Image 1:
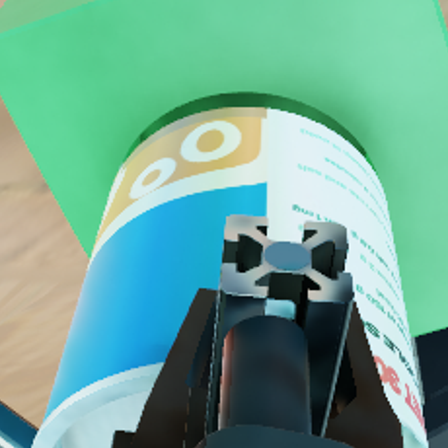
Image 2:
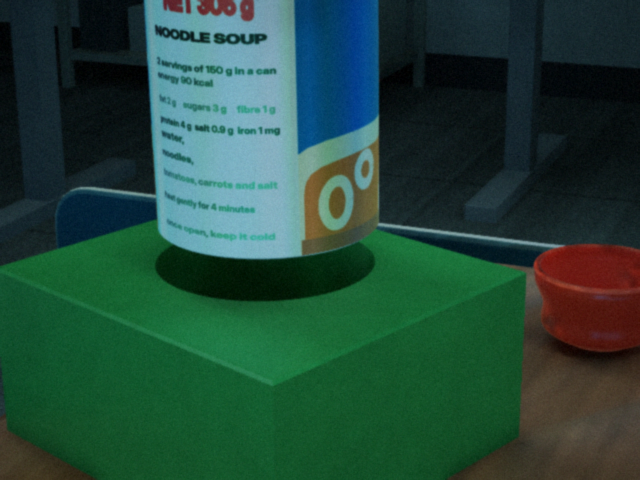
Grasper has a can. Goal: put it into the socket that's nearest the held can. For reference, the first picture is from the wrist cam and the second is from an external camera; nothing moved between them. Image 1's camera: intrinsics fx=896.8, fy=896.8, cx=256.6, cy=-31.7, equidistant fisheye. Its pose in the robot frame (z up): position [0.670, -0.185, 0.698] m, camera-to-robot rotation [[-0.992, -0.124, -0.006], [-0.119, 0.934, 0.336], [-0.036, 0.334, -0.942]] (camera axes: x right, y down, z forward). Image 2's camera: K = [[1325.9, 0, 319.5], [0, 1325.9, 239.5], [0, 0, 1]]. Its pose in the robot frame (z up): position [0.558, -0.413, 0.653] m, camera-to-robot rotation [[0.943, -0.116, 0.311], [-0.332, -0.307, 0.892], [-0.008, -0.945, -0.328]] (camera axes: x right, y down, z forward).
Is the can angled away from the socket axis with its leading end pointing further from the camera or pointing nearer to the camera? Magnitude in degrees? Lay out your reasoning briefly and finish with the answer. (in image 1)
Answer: If it were straight, the can would be seen about 36° from end-on
It's seen about 36° from end-on
Its back end leans 36 - 36 = 0°
Answer: 0 degrees

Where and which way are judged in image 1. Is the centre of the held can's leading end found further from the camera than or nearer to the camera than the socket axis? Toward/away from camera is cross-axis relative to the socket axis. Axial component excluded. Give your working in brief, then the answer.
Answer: Image 1: leading end at [247, 228], socket at [247, 210]
Image 2: leading end at [268, 221], socket at [265, 260]
Let g be the gap along the axis, d the offset away from image 1's camera, and s the offset to the right in image 1
s ≈ 0.2 mm
In image 1 it looks 4.3 mm out along the axis: 0.57 g + 0.82 d = 4.3
In image 2 it looks 11.2 mm out along the axis: 0.94 g + 0.32 d - 0.11 s = 11.2
Solving: g = 13.3 mm, d = -4.0 mm
Answer: nearer

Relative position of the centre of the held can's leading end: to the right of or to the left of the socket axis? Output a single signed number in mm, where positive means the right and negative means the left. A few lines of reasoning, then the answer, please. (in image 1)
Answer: Leading end at [247, 228], socket at [247, 210]
Gap along the axis ≈ 13.4 mm
Pushed straight in, it lands at [249, 196]
Its miss has a component of 1.0 px to the right
Scale that way ≈ 4.15 px/mm
Offset = 1.0 / 4.15 = 0.2 mm
Answer: 0.2

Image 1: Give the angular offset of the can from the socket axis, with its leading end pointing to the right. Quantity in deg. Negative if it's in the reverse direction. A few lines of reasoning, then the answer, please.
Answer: Leading end at [247, 228]
10 mm back along its center line: [245, 255]
If it were straight, that would be at [245, 255]
The difference has a component of 0.5 px to the right
At about 4.6 px/mm, that's 0.5 / 4.6 = 0.1 mm
Its back end leans asin(0.1 / 10) = 1° that way, so its leading end points to the left
Answer: -1
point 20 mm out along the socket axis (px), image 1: [243, 260]
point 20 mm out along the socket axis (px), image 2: [263, 196]
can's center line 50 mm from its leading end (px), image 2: [263, 51]
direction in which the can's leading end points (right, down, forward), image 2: [0.02, 0.94, 0.33]
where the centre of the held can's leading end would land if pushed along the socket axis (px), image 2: [269, 265]
